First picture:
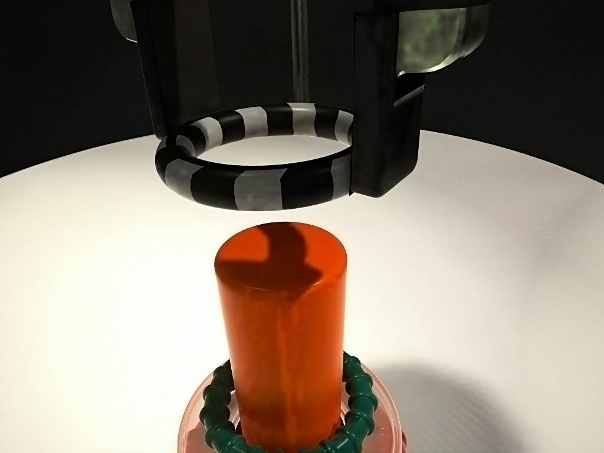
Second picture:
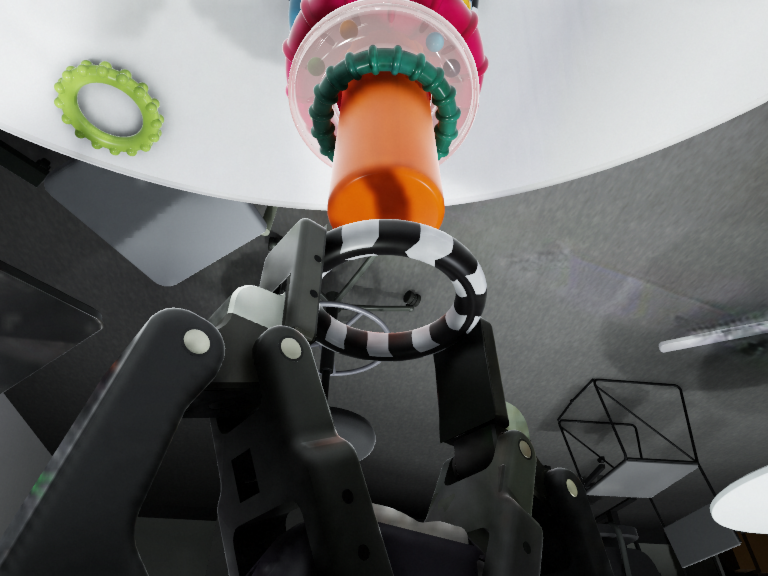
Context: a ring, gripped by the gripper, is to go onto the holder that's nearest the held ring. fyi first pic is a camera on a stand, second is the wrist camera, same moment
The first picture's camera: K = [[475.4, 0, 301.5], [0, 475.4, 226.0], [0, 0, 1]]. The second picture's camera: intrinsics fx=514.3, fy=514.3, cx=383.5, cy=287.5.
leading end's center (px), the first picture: (274, 166)
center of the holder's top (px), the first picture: (280, 249)
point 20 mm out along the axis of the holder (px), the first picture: (276, 189)
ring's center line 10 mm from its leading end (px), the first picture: (271, 130)
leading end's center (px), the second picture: (385, 285)
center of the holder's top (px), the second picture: (385, 218)
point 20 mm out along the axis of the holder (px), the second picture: (386, 261)
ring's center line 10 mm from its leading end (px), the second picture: (385, 310)
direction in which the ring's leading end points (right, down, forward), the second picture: [0.01, -0.76, 0.65]
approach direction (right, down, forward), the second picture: [0.00, -0.76, 0.65]
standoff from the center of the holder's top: 28 mm
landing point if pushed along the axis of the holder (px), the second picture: (385, 223)
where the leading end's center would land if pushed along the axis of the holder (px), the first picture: (279, 253)
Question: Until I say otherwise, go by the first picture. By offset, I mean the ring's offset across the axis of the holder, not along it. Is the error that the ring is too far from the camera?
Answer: No
